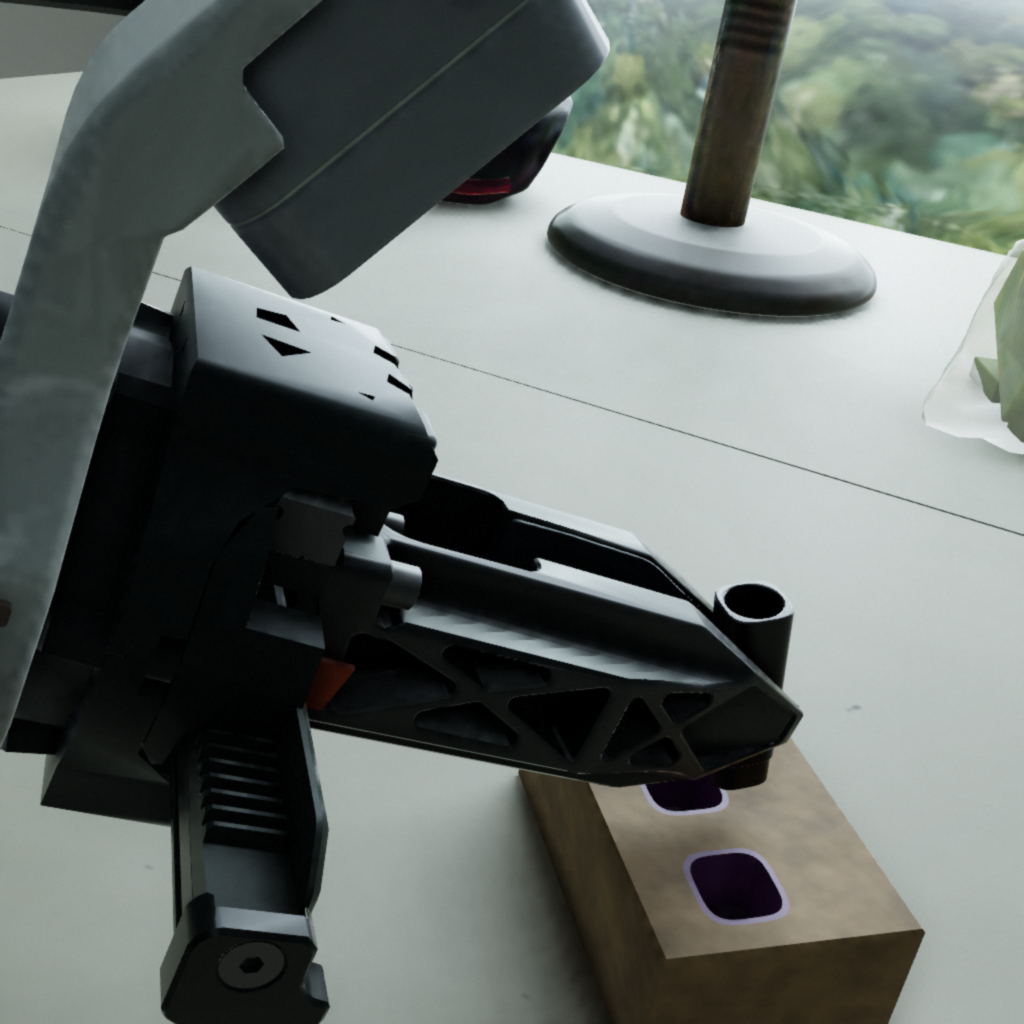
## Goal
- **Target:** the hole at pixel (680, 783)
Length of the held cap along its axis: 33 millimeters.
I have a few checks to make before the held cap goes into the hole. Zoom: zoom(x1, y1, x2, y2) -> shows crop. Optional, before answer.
zoom(480, 490, 870, 880)
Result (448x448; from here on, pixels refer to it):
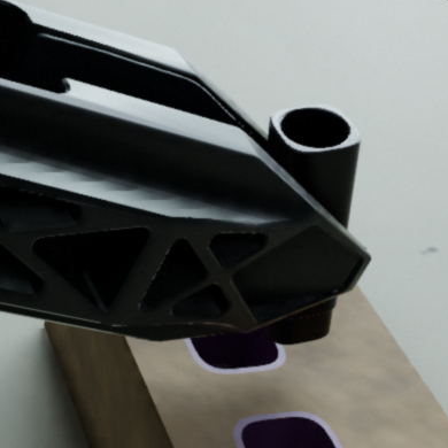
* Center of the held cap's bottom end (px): (291, 322)
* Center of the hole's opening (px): (230, 336)
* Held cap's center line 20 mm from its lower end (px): (305, 208)
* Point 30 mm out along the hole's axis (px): (273, 168)
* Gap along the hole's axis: 7.7 mm
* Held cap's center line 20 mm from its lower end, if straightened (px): (323, 207)
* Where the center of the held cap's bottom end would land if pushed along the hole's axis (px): (279, 363)
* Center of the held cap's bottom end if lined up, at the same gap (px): (241, 295)
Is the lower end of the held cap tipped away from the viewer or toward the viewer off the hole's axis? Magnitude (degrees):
Away, 3°
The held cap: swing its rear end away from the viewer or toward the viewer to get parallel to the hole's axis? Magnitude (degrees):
Away, 3°
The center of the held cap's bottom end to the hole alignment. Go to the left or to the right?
Left
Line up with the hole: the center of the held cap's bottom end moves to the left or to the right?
Left
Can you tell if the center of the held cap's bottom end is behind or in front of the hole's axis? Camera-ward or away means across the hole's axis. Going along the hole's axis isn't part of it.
In front
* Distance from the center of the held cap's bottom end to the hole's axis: 8.2 mm
